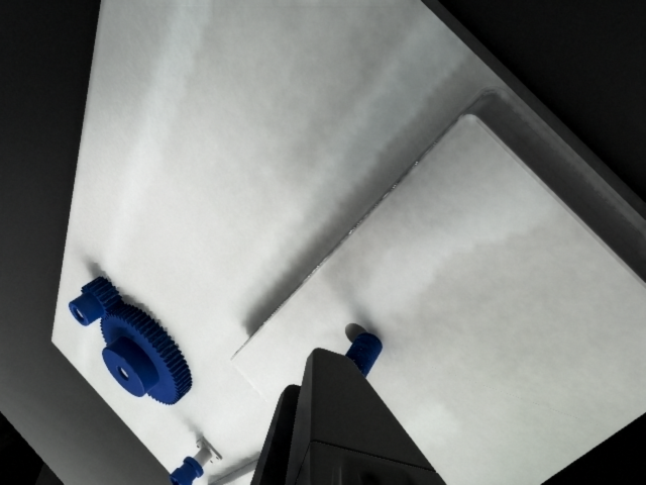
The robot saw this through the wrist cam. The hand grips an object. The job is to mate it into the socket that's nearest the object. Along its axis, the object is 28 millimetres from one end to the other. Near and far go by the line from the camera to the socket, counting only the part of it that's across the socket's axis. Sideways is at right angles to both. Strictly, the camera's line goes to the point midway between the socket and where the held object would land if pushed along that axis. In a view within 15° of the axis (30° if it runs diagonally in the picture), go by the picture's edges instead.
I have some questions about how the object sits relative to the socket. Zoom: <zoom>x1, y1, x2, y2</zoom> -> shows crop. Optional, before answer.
<zoom>320, 300, 430, 410</zoom>
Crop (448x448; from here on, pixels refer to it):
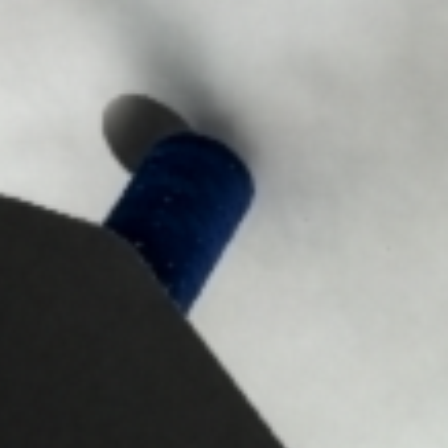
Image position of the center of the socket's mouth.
(153, 145)
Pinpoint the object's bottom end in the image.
(201, 176)
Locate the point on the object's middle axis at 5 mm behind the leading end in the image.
(176, 217)
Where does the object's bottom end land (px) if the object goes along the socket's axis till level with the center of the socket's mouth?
(209, 166)
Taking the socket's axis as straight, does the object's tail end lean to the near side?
yes
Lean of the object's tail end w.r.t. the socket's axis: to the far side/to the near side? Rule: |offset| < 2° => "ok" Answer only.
near side
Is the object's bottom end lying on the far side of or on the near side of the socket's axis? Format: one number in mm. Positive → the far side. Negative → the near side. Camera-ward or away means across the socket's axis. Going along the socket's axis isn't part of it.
-2.5
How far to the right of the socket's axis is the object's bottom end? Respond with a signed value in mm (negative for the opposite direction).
4.0
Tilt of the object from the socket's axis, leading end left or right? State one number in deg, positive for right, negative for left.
-5
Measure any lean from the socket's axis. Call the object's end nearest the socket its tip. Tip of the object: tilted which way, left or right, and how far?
5° to the left
